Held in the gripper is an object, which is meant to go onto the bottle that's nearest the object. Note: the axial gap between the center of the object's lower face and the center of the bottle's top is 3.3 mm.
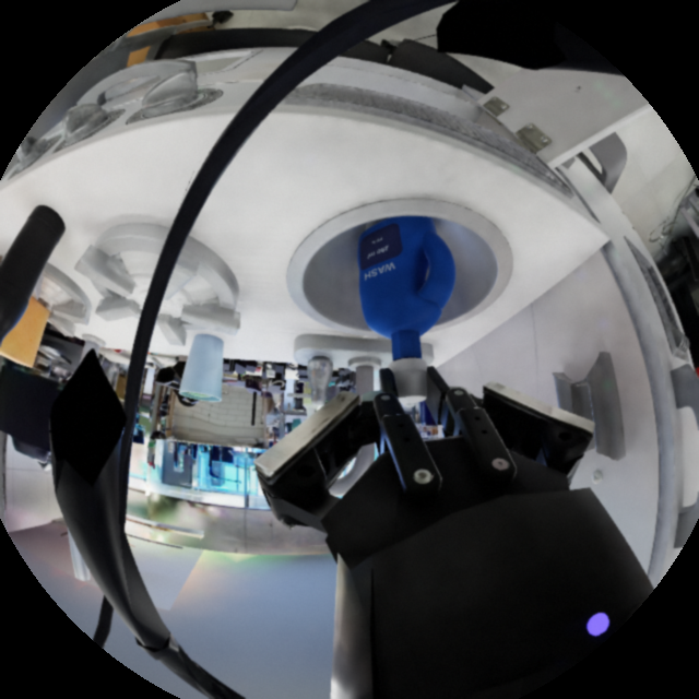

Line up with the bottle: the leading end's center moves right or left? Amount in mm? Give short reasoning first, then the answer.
Leading end at [407, 365], bottle at [407, 361]
Gap along the axis ≈ 3.3 mm
Pushed straight on, it lands at [406, 360]
Its miss has a component of 0.6 px left
Scale that way ≈ 1.54 px/mm
Offset = 0.6 / 1.54 = 0.4 mm
Answer: 0.4 mm right
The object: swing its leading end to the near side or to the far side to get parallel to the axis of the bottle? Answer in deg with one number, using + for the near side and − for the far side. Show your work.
If it were straight, the object would be seen about 72° from end-on
It's seen about 70° from end-on
Its back end leans 72 - 70 = 2° to the near side, so its leading end points to the far side
Answer: 2
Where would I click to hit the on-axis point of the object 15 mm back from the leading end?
[409, 387]
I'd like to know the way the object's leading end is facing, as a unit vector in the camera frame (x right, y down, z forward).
[-0.01, -0.92, 0.40]
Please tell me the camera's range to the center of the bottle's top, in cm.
17.5 cm
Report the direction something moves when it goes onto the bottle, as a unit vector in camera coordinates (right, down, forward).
[0.00, -0.93, 0.36]
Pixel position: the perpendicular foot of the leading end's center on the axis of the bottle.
[407, 366]
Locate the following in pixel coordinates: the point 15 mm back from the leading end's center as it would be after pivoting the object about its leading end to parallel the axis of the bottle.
[408, 388]
